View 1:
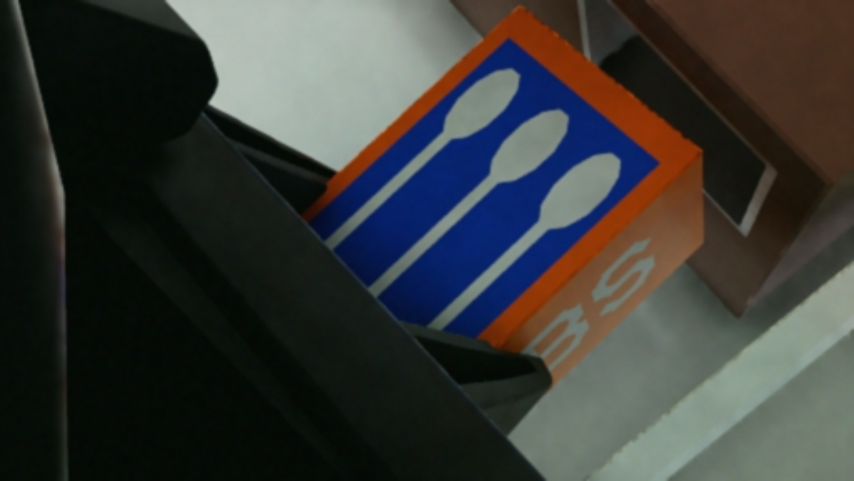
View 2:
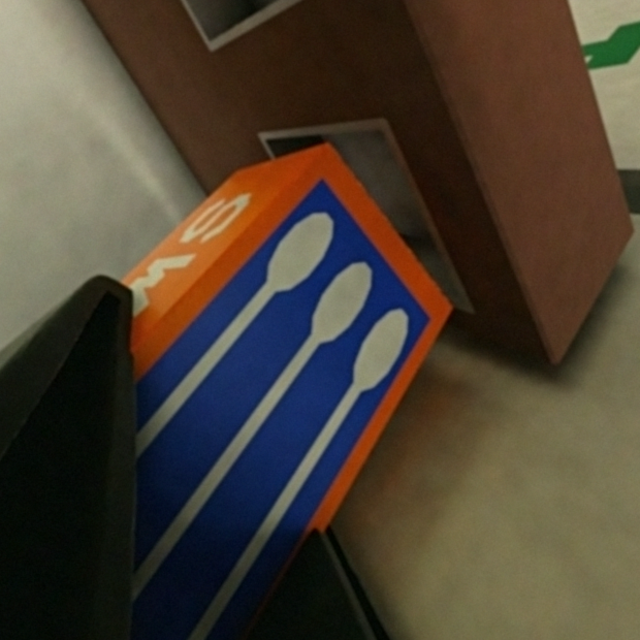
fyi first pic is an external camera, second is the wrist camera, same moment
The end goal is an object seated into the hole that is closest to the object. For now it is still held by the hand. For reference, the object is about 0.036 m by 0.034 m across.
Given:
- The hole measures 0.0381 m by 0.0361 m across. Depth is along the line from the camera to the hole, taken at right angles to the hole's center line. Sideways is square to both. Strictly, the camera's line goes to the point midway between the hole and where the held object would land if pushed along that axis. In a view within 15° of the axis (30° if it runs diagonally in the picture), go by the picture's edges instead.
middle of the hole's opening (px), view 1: [666, 110]
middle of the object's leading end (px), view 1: [617, 128]
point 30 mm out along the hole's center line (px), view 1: [517, 232]
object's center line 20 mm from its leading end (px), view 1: [523, 216]
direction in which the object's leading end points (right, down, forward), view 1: [0.73, -0.68, 0.06]
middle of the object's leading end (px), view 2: [330, 229]
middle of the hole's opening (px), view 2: [352, 212]
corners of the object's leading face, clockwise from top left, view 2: [237, 170], [329, 140], [455, 307], [330, 284]
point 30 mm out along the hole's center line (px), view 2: [248, 312]
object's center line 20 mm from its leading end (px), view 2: [265, 308]
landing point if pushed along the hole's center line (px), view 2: [355, 204]
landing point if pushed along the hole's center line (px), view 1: [657, 95]
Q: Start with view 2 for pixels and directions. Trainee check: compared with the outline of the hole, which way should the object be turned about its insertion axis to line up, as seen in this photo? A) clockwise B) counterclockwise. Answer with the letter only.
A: A
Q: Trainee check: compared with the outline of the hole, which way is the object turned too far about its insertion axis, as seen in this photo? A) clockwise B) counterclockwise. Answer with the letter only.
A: B
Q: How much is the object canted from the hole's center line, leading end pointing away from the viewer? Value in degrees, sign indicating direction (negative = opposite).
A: 0
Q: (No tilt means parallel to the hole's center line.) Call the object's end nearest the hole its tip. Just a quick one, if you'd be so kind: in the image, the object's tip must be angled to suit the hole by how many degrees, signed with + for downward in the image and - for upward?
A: +6°
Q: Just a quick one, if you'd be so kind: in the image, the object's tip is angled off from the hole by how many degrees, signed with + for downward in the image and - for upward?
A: -6°
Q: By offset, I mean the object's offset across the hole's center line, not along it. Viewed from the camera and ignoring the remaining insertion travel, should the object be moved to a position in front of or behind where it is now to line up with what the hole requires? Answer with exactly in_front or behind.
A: behind
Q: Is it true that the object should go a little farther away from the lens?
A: Yes
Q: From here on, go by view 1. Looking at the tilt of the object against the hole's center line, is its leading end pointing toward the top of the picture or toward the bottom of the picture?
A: up
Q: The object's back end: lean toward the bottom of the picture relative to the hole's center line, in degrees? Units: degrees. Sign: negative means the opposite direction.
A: 4
